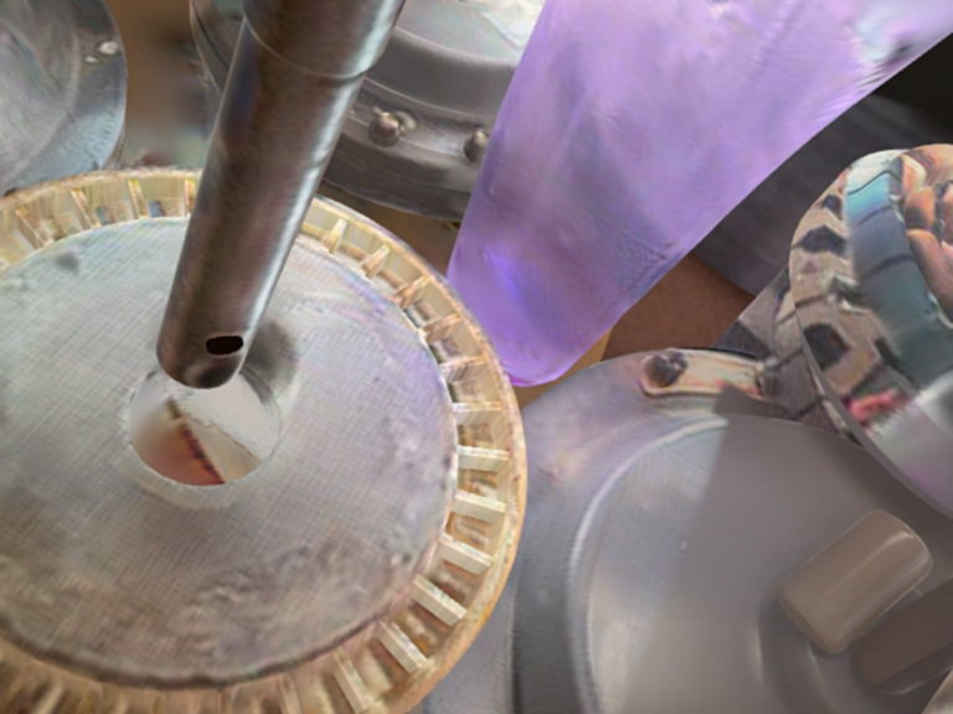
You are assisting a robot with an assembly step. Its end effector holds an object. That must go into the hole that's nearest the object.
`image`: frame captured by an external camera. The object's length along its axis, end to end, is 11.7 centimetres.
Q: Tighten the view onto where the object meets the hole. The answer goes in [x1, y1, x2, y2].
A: [0, 50, 500, 550]
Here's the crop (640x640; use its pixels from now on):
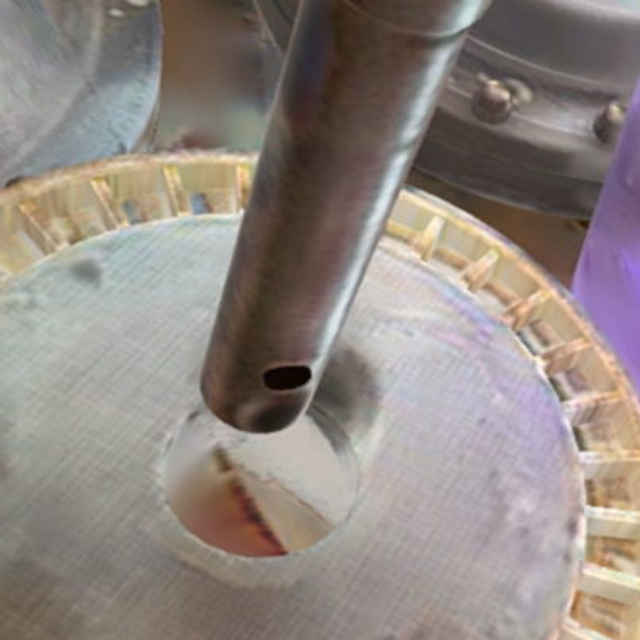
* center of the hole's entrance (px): (263, 470)
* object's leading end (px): (255, 387)
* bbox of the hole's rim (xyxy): [162, 391, 359, 557]
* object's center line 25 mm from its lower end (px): (295, 274)
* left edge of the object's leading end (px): (198, 378)
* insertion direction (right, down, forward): [-0.30, 0.53, 0.79]
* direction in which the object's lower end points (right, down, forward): [-0.41, 0.51, 0.76]
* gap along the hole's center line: 22.1 mm
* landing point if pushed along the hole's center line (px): (248, 469)
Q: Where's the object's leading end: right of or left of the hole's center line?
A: left
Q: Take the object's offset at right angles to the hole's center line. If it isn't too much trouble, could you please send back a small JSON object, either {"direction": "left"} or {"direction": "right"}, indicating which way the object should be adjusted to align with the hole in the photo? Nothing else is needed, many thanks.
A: {"direction": "right"}
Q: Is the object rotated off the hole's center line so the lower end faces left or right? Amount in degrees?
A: 7° left
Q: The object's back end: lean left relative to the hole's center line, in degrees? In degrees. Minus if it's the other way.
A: -7
